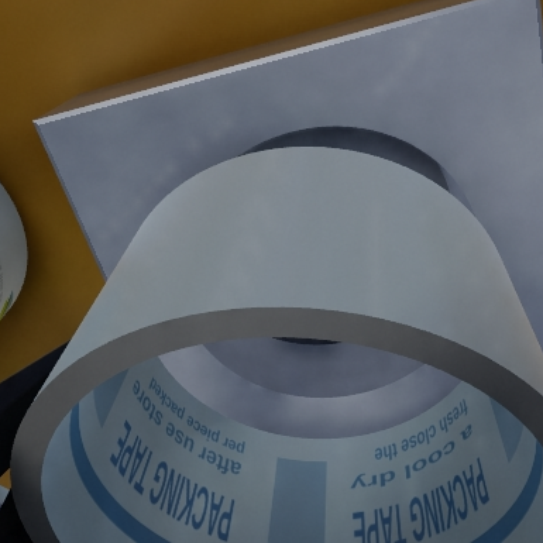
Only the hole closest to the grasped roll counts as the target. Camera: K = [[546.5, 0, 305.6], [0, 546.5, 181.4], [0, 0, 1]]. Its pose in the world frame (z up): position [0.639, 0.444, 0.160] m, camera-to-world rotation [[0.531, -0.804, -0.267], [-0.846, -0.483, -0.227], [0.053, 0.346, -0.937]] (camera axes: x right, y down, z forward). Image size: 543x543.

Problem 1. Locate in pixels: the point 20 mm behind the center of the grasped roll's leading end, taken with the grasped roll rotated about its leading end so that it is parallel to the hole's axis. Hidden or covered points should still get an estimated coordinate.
(318, 386)
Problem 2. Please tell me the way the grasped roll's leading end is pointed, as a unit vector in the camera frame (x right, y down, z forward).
[0.06, -0.46, 0.89]
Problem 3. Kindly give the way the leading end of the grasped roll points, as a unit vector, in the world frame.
[0.16, -0.03, -0.99]
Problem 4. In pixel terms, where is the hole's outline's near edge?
(309, 128)
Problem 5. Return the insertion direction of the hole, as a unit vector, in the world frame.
[0.00, 0.00, -1.00]
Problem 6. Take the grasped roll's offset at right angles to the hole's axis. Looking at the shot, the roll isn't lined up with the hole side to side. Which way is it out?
Left
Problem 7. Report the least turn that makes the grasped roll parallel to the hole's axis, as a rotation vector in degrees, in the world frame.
[2, 9, 0]
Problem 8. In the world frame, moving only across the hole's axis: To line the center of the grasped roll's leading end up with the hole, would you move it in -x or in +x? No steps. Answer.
-x
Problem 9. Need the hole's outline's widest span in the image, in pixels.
308
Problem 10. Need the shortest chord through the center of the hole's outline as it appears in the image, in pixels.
268
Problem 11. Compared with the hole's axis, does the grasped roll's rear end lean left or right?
Left
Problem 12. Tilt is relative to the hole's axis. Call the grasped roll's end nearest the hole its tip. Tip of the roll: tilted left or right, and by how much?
Right by 7°
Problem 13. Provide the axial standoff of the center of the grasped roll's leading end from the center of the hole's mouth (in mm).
36.6
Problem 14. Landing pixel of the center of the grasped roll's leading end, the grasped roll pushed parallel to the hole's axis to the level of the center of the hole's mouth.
(303, 247)
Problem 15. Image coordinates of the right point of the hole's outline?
(481, 252)
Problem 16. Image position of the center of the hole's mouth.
(330, 275)
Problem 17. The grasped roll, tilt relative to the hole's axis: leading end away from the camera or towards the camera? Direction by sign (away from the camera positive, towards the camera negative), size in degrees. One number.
-6
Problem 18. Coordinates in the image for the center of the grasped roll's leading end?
(311, 323)
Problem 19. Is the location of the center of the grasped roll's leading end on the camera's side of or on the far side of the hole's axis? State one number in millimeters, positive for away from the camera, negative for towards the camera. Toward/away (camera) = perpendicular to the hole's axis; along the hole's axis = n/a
-10.2
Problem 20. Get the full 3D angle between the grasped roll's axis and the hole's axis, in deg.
9
